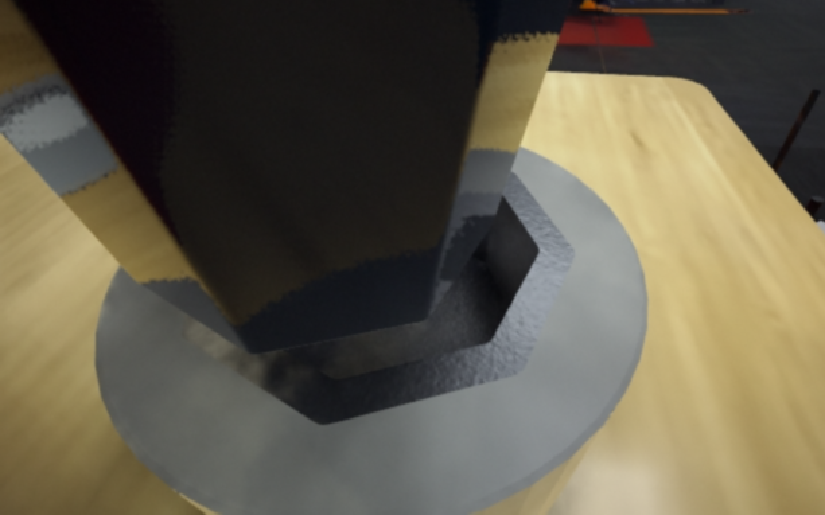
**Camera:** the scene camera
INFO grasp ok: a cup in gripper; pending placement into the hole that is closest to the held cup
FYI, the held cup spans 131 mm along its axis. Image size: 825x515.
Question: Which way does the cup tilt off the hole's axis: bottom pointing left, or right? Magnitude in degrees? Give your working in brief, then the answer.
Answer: Bottom at (323, 205)
20 mm back along its center line: (304, 87)
If it were straight, that would be at (294, 82)
The difference has a component of 10.2 px right
At about 8.03 px/mm, that's 10.2 / 8.03 = 1.3 mm
Its rear end leans asin(1.3 / 20) = 4° that way, so its bottom points left
Final answer: 4° left

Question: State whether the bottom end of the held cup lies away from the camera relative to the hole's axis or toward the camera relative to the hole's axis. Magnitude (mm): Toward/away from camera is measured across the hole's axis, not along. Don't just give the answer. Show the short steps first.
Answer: Bottom at (323, 205), hole at (381, 237)
Gap along the axis ≈ 16.7 mm
Pushed straight in, it lands at (339, 275)
Its miss has a component of 30.0 px toward the camera
Scale that way ≈ 3.44 px/mm
Offset = 30.0 / 3.44 = 8.7 mm
Final answer: 8.7 mm toward

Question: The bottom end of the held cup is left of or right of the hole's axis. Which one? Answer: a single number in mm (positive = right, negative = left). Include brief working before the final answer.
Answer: Bottom at (323, 205), hole at (381, 237)
Gap along the axis ≈ 16.7 mm
Pushed straight in, it lands at (339, 275)
Its miss has a component of 47.4 px left
Scale that way ≈ 5.08 px/mm
Offset = 47.4 / 5.08 = 9.3 mm
Final answer: -9.3

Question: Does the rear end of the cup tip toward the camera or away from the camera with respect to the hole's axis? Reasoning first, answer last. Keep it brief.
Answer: If it were straight, the cup would be seen about 54° from end-on
It's seen about 49° from end-on
Its rear end leans 54 - 49 = 5° toward the camera, so its bottom points away from the camera
Final answer: Toward

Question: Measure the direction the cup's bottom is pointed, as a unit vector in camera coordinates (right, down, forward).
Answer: [-0.07, 0.68, 0.73]

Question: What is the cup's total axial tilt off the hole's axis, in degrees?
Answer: 6
